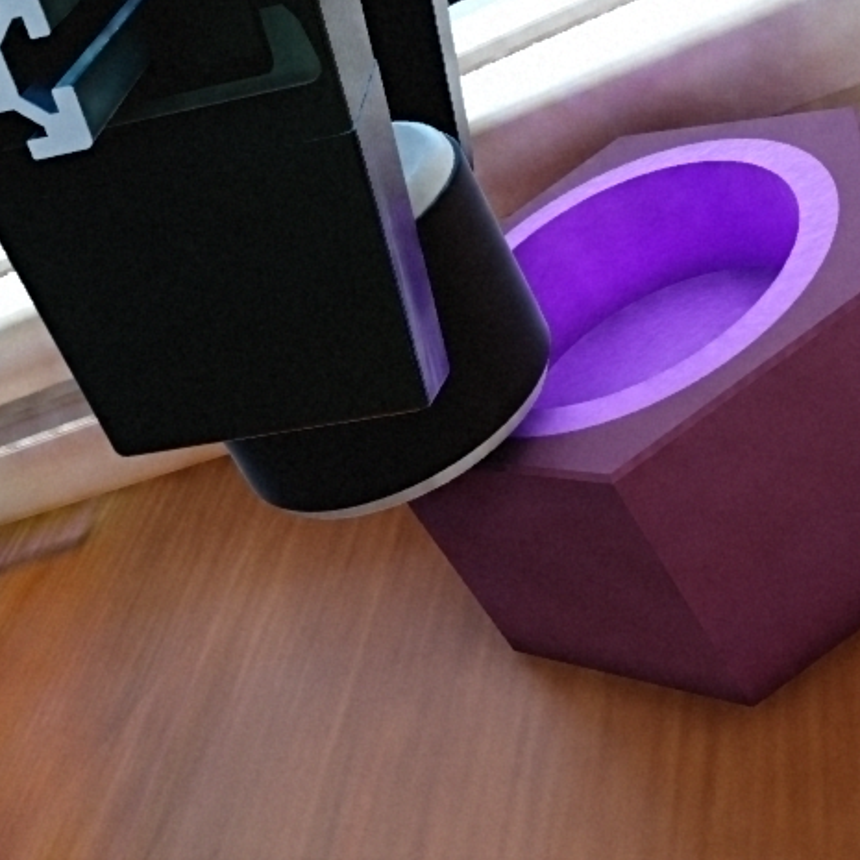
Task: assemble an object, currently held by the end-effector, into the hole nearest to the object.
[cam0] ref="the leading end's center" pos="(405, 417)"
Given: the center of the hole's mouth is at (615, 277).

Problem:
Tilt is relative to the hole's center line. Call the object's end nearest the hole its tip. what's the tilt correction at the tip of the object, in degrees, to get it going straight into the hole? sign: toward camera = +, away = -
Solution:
-2°

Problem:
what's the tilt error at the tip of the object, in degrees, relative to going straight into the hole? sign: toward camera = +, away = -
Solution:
+2°

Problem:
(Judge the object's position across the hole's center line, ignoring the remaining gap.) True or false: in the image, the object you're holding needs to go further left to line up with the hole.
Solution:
False

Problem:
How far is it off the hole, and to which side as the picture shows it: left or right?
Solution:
25 mm to the left

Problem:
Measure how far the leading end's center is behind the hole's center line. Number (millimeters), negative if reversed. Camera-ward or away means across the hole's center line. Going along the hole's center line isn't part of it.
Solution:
-8

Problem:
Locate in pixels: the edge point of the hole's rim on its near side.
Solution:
(686, 358)

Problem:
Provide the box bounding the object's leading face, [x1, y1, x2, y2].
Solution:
[265, 321, 553, 526]

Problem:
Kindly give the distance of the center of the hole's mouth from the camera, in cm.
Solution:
14.6 cm

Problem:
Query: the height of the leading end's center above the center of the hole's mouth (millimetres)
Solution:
4 mm

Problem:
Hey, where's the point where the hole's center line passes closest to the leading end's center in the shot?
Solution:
(599, 249)

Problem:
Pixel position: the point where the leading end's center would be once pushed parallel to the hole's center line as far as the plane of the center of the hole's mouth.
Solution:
(424, 444)
